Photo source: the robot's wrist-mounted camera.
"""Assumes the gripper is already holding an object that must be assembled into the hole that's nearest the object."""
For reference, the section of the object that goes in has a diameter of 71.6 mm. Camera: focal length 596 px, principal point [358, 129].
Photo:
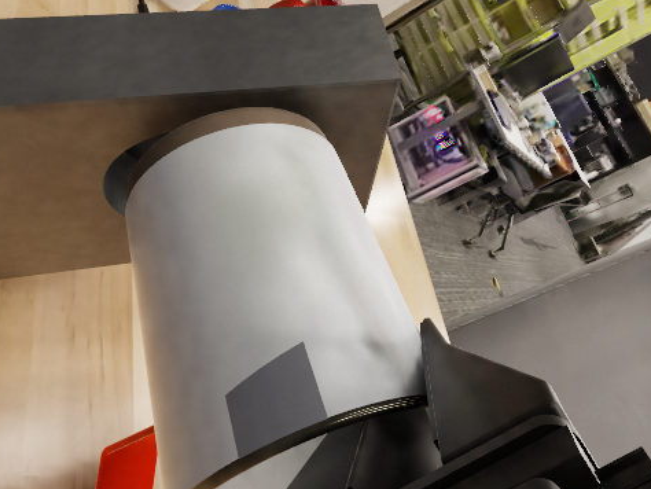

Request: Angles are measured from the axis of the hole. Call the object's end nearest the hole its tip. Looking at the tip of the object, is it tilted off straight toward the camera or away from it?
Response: Away
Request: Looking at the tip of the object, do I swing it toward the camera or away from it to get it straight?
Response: Toward
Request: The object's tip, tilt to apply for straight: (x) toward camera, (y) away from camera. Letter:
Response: x
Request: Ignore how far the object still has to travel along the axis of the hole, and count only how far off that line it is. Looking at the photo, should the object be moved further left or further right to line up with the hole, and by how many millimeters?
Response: Further left, 8.8 mm
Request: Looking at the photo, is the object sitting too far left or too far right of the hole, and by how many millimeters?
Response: Too far right, 8.8 mm
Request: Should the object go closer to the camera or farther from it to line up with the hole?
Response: Farther
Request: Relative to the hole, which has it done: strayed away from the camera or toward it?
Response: toward
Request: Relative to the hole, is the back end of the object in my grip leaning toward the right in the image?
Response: Yes
